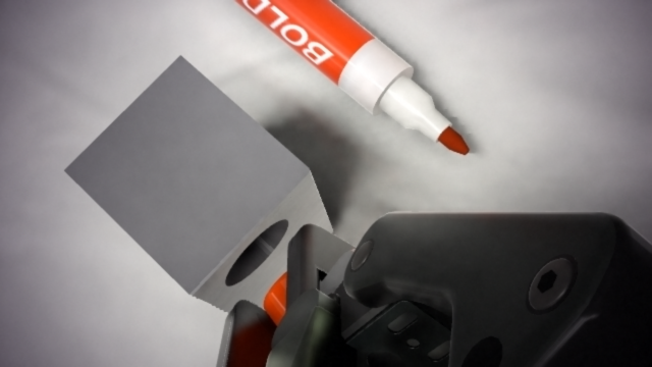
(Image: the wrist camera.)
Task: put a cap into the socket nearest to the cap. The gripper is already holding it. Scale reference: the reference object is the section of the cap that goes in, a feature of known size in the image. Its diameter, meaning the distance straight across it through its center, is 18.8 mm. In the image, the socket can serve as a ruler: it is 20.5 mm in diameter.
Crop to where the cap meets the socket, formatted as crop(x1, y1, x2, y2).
crop(170, 150, 360, 340)
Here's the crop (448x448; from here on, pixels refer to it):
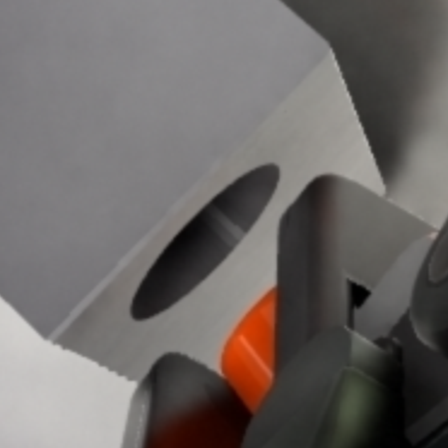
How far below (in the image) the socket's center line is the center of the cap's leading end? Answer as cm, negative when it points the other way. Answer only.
-0.02
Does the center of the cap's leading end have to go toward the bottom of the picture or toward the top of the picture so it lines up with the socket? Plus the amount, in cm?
down, 0.02 cm
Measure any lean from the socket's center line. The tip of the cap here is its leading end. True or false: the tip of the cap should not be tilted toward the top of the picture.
True
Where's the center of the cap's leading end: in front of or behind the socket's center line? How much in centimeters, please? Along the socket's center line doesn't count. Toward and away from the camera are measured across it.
in front, 0.30 cm
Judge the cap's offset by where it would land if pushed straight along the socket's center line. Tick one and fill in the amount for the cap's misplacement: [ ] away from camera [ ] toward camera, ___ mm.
Toward camera, 3.0 mm
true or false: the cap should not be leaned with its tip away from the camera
true
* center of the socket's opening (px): (206, 242)
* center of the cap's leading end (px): (287, 314)
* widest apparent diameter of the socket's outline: 210 px
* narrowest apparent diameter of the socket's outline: 52 px
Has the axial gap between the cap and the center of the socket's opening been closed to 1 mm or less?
no
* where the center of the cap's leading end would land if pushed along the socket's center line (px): (202, 235)
